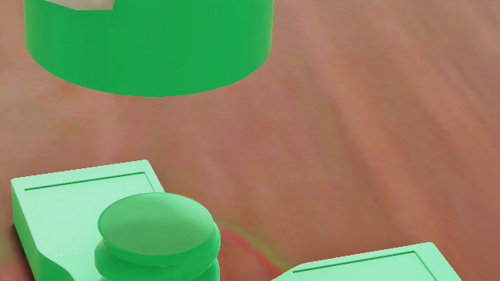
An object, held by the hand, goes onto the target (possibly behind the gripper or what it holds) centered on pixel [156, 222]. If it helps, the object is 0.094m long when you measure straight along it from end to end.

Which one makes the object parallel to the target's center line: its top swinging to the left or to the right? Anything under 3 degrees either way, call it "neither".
neither
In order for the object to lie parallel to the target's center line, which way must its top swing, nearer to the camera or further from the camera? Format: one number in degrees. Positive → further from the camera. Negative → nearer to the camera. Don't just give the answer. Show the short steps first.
If it were straight, the object would be seen about 64° from end-on
It's seen about 63° from end-on
Its top leans 64 - 63 = 1° nearer to the camera, so its bottom points further from the camera
Answer: 1
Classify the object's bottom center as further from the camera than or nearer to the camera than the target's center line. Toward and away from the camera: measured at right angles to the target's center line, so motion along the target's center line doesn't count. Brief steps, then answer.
Bottom at x=148, y=37, target at x=156, y=222
Gap along the axis ≈ 38.9 mm
Pushed straight on, it lands at x=150, y=226
Its miss has a component of 4.5 px nearer to the camera
Scale that way ≈ 2.96 px/mm
Offset = 4.5 / 2.96 = 1.5 mm
Answer: nearer
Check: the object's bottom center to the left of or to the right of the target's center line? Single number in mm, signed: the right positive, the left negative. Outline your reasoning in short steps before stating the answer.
Bottom at x=148, y=37, target at x=156, y=222
Gap along the axis ≈ 38.9 mm
Pushed straight on, it lands at x=150, y=226
Its miss has a component of 6.5 px to the left
Scale that way ≈ 5.4 px/mm
Offset = 6.5 / 5.4 = 1.2 mm
Answer: -1.2
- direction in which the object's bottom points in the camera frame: [-0.05, 0.83, 0.55]
